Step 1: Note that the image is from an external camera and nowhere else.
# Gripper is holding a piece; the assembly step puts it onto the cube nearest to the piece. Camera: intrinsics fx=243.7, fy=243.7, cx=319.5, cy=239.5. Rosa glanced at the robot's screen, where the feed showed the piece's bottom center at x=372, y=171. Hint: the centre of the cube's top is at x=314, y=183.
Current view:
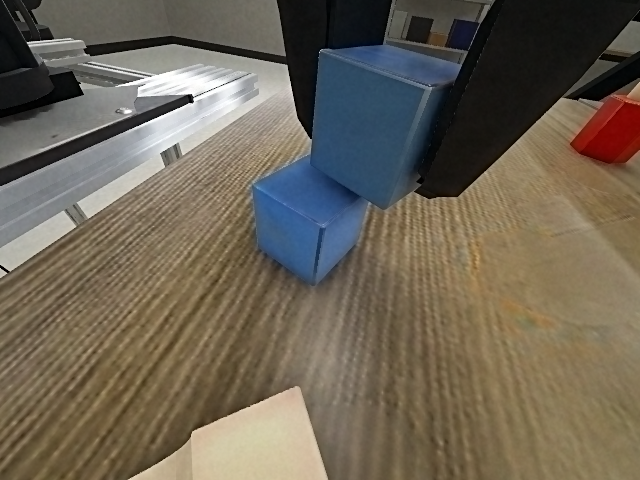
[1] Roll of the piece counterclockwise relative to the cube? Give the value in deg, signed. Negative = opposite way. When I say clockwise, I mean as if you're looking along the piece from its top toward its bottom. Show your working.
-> Across its bottom, its midline runs from x=338, y=152 to x=413, y=193
Matched to the cube, that would run from x=335, y=153 to x=415, y=190
So it's rolled about 7° clockwise
So: -7

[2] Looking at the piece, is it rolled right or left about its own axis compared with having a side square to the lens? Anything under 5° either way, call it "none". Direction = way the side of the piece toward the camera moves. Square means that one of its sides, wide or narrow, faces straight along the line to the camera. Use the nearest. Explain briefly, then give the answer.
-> Across its bottom, its midline runs from x=338, y=152 to x=413, y=193
Square to the camera, that would run from x=328, y=159 to x=418, y=182
So it's rolled about 27° left
So: Left

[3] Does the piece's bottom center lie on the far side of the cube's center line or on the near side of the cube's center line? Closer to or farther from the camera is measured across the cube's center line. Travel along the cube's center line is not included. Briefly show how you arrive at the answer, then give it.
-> Bottom at x=372, y=171, cube at x=314, y=183
Gap along the axis ≈ 5.1 mm
Pushed straight on, it lands at x=368, y=184
Its miss has a component of 8.8 px to the far side
Scale that way ≈ 1.6 px/mm
Offset = 8.8 / 1.6 = 5.5 mm
So: Far side

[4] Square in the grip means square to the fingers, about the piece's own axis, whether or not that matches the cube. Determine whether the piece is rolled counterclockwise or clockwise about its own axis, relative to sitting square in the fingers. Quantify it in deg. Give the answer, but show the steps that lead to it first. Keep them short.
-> Across its bottom, its midline runs from x=338, y=152 to x=413, y=193
Square in the fingers, that would run from x=336, y=153 to x=414, y=191
So it's rolled about 5° clockwise
So: 5° clockwise

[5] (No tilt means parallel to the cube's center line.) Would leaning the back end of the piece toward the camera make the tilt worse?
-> Yes
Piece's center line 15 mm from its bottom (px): x=387, y=123
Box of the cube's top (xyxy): [246, 152, 376, 227]
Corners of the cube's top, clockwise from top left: x=246, y=183, x=308, y=152, x=376, y=183, x=324, y=227
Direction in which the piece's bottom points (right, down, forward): [-0.11, 0.68, 0.73]
